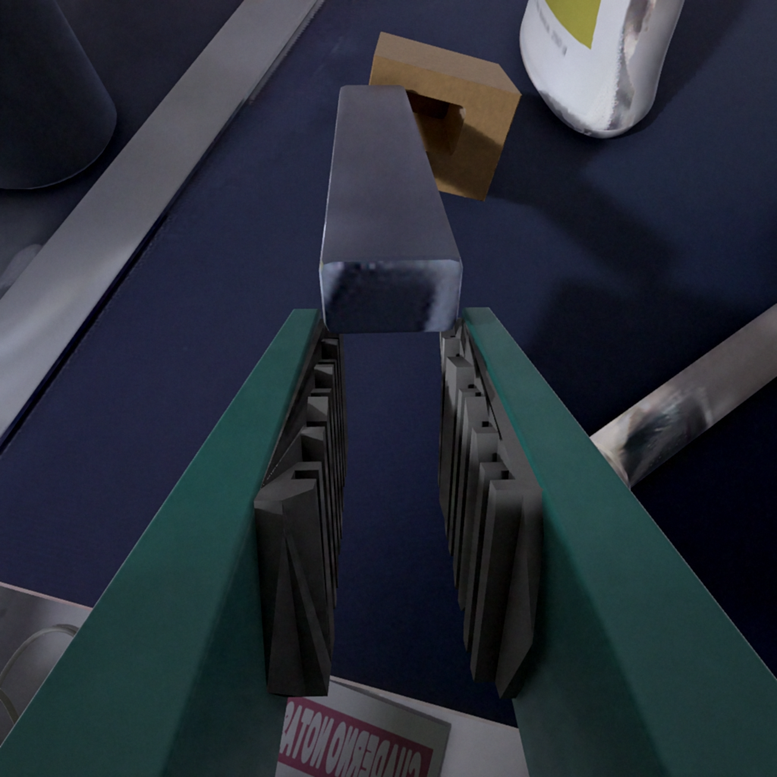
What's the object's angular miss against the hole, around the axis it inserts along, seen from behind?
13 degrees counterclockwise
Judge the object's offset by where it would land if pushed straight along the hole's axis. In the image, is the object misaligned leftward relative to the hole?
Yes
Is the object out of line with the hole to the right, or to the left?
left
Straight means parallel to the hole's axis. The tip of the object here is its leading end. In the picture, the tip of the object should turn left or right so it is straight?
right
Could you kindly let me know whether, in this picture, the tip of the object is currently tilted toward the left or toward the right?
The tip is tilted toward the left.
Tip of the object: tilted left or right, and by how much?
Left by 4°
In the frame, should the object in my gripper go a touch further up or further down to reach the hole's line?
down
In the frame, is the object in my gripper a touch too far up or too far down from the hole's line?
up
